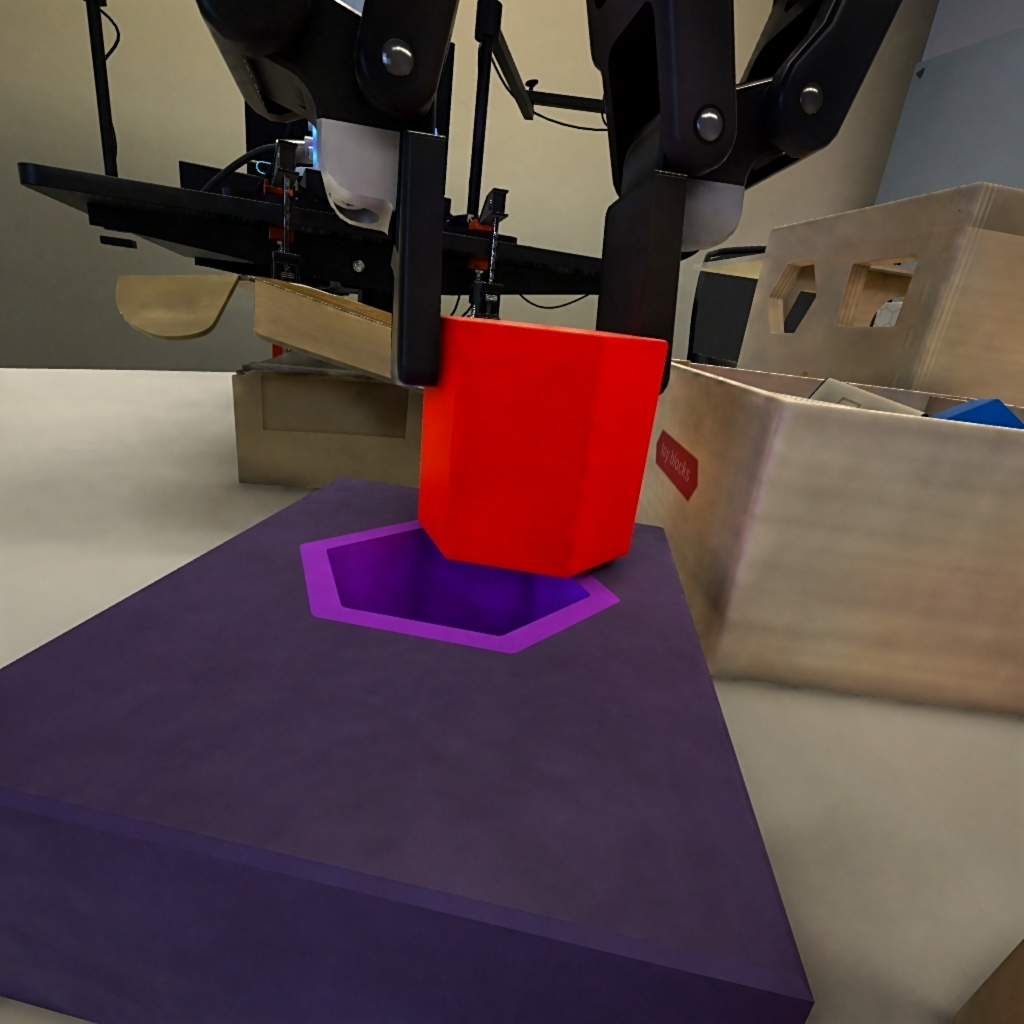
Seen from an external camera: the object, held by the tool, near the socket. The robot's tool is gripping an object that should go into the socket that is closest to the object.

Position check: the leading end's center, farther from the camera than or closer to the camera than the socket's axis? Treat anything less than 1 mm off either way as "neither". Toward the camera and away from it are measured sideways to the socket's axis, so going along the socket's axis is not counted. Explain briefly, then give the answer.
Leading end at (520, 538), socket at (455, 571)
Gap along the axis ≈ 2.4 mm
Pushed straight in, it lands at (519, 549)
Its miss has a component of 29.0 px farther from the camera
Scale that way ≈ 2.22 px/mm
Offset = 29.0 / 2.22 = 13.1 mm
Answer: farther
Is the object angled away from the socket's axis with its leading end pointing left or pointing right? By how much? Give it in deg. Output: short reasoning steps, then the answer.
Leading end at (520, 538)
30 mm back along its center line: (539, 383)
If it were straight, that would be at (541, 383)
The difference has a component of 2.1 px left
At about 5.6 px/mm, that's 2.1 / 5.6 = 0.4 mm
Its upper end leans asin(0.4 / 30) = 1° that way, so its leading end points right
Answer: right, 1 deg
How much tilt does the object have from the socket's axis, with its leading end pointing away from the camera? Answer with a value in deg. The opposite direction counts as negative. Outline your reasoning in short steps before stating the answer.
If it were straight, the object would be seen about 68° from end-on
It's seen about 67° from end-on
Its upper end leans 68 - 67 = 1° closer to the camera, so its leading end points farther from the camera
Answer: 1
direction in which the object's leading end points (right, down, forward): [-0.10, 0.93, 0.34]
